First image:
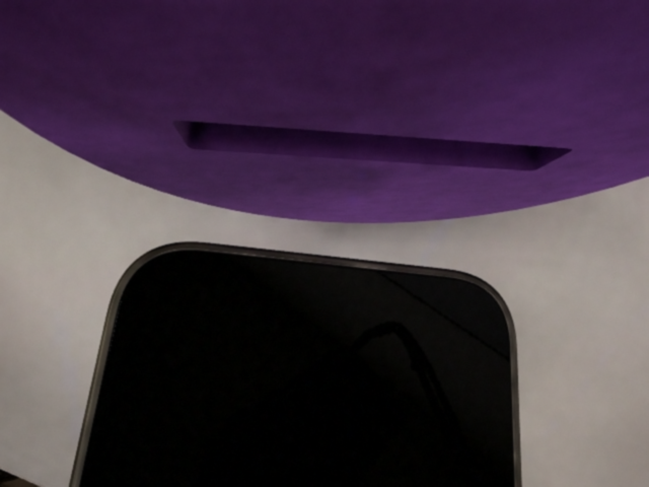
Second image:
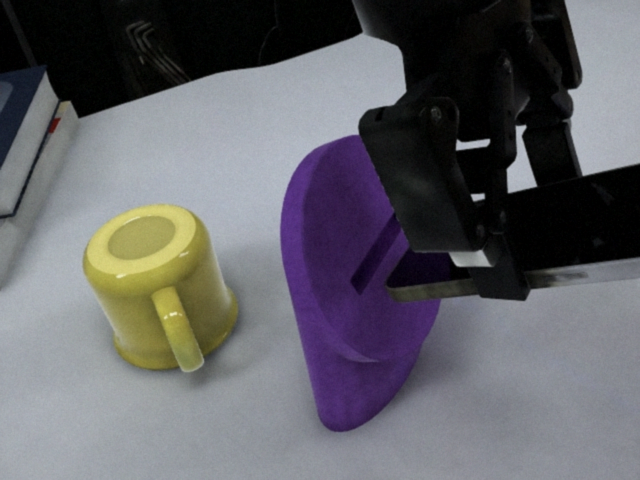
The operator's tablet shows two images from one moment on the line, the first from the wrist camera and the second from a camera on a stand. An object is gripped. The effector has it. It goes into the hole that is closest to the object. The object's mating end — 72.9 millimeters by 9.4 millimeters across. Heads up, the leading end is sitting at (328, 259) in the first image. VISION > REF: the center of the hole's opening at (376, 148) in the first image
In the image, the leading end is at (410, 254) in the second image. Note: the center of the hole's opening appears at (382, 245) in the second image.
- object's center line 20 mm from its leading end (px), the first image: (319, 366)
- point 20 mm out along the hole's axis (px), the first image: (376, 248)
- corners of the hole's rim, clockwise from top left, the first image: (170, 119), (575, 148), (533, 171), (189, 148)
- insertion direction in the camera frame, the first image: [0.02, -0.99, 0.17]
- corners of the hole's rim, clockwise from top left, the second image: (401, 200), (410, 215), (360, 296), (349, 280)
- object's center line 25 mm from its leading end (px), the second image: (447, 248)
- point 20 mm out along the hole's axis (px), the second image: (410, 240)
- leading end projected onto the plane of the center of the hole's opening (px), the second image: (379, 260)
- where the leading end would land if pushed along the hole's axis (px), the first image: (330, 154)
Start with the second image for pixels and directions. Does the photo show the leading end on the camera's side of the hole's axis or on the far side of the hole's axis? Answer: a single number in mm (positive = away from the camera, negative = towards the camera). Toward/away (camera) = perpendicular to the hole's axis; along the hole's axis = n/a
-5
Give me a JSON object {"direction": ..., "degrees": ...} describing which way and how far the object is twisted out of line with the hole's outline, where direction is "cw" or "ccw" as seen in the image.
{"direction": "cw", "degrees": 2}
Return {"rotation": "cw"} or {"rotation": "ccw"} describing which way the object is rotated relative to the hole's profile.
{"rotation": "cw"}
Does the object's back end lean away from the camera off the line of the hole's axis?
no
